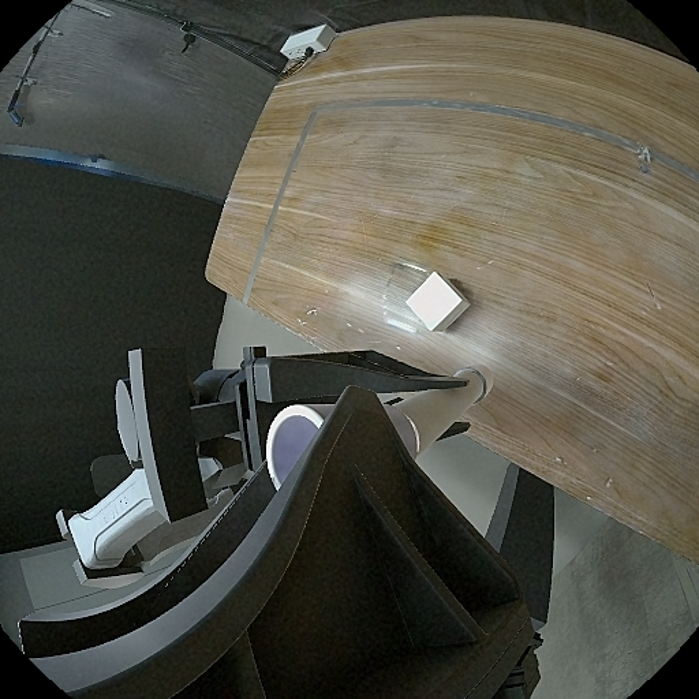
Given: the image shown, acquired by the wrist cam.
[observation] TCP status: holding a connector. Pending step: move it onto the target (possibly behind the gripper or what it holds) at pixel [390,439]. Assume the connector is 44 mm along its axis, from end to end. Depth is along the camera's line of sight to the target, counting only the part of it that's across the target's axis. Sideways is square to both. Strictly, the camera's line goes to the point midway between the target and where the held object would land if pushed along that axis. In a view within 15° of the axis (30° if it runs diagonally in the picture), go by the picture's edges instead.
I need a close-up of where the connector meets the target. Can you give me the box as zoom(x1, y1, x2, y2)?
zoom(290, 330, 480, 520)
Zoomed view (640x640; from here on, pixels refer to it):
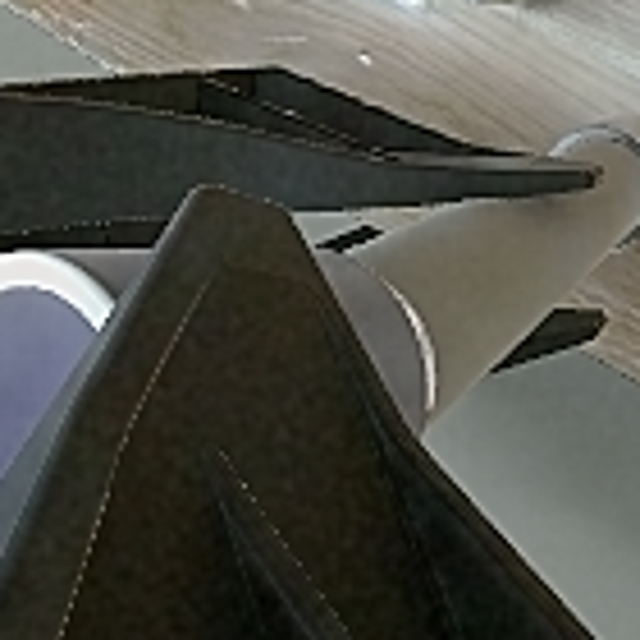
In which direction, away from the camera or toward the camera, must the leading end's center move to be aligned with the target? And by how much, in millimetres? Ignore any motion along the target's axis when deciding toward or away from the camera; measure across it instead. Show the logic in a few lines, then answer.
Leading end at [308, 384], target at [338, 367]
Gap along the axis ≈ 8.3 mm
Pushed straight on, it lands at [339, 364]
Its miss has a component of 2.0 px toward the camera
Scale that way ≈ 6.69 px/mm
Offset = 2.0 / 6.69 = 0.3 mm
=> away, 0.3 mm
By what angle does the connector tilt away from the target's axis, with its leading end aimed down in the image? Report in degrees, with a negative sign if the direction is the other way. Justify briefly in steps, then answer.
Leading end at [308, 384]
30 mm back along its center line: [133, 419]
If it were straight, that would be at [159, 472]
The difference has a component of 59.5 px up in the image
At about 10.17 px/mm, that's 59.5 / 10.17 = 5.9 mm
Its back end leans asin(5.9 / 30) = 11° that way, so its leading end points down in the image
=> +11
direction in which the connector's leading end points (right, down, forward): [0.65, 0.12, 0.75]
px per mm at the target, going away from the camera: 6.7
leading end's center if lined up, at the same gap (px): [307, 387]
